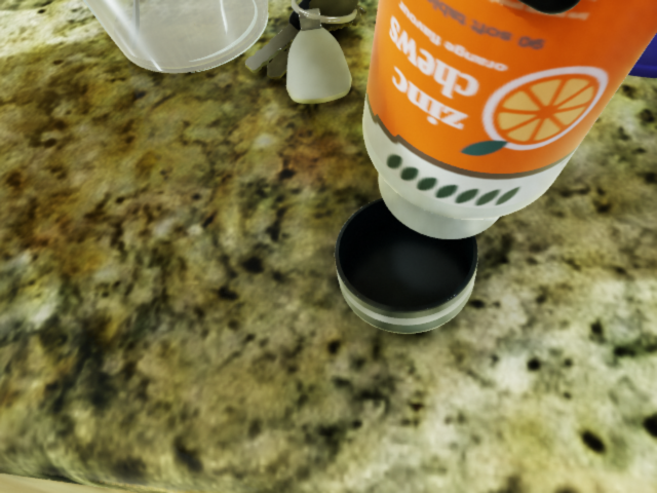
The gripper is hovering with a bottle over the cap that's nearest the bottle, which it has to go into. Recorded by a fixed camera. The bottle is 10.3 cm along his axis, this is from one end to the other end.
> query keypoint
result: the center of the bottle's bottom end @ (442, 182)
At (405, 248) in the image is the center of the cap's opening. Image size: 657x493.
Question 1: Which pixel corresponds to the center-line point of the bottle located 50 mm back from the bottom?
(494, 47)
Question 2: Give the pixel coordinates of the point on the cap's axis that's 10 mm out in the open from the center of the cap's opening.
(404, 227)
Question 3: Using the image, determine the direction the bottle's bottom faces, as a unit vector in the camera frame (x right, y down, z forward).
[-0.04, 0.46, 0.89]
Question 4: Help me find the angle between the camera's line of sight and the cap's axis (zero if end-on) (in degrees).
34.2 degrees
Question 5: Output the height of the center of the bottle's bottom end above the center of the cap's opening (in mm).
7 mm
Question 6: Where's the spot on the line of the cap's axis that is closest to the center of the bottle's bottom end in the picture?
(404, 234)
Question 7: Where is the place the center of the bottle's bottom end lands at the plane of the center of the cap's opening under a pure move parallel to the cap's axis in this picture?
(441, 197)
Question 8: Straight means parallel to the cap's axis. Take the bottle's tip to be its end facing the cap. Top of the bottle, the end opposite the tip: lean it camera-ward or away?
Away
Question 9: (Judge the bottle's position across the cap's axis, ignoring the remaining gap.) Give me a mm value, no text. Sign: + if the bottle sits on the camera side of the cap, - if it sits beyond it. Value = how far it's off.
-18
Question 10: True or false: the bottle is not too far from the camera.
False
